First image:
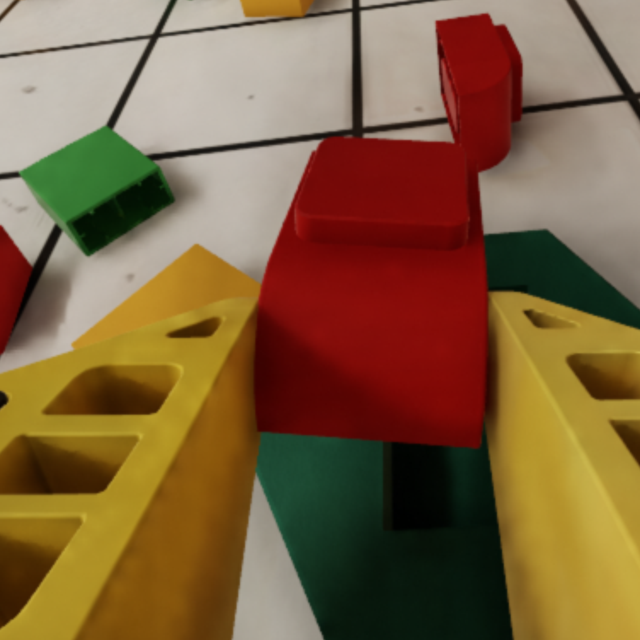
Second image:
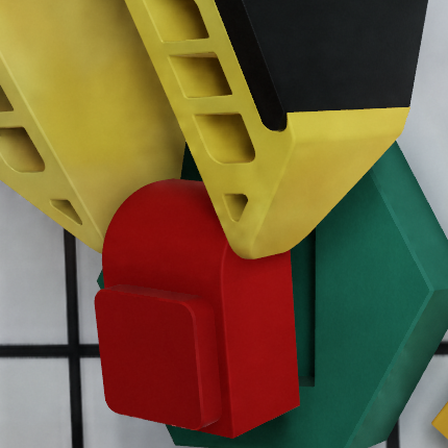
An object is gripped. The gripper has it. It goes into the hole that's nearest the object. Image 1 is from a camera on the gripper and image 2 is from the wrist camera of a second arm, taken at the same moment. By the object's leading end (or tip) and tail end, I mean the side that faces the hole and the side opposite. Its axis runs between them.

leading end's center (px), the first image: (381, 318)
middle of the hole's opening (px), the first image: (466, 389)
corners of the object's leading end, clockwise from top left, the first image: (315, 232), (469, 241), (480, 448), (253, 431)
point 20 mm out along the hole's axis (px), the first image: (461, 329)
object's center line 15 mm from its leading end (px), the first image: (382, 248)
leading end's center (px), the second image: (236, 291)
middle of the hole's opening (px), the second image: (256, 285)
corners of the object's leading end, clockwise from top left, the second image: (171, 178), (287, 190), (300, 405), (189, 383)
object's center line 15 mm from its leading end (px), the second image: (180, 309)
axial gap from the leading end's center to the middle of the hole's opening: 25 mm
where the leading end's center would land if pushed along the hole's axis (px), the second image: (304, 285)
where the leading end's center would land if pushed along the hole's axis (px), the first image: (397, 396)
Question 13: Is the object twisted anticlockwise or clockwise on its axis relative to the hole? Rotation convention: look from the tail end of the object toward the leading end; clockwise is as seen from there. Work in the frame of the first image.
clockwise
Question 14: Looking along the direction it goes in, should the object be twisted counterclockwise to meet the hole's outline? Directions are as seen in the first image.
Yes.
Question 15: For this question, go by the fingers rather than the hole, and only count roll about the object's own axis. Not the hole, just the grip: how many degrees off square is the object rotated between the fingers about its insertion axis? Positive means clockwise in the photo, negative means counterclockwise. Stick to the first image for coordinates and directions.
6°
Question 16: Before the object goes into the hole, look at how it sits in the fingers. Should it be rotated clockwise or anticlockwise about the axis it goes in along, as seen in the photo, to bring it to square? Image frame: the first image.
It should be rotated anticlockwise.
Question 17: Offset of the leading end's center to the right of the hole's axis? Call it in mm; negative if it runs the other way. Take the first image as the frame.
-14
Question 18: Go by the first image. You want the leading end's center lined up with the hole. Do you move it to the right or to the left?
right
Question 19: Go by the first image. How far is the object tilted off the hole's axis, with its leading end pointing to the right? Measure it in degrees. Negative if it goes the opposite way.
-8
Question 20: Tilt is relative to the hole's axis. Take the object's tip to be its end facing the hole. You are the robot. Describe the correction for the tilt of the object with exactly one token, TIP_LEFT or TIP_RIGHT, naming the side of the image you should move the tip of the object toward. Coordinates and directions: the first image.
TIP_RIGHT
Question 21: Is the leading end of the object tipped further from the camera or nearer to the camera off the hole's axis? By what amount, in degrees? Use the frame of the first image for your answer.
10° nearer
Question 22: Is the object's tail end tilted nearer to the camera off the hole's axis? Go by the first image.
no
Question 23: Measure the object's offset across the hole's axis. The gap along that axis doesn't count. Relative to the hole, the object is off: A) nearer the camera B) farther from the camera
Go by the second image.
A
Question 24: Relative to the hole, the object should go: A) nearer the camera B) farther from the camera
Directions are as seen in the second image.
B
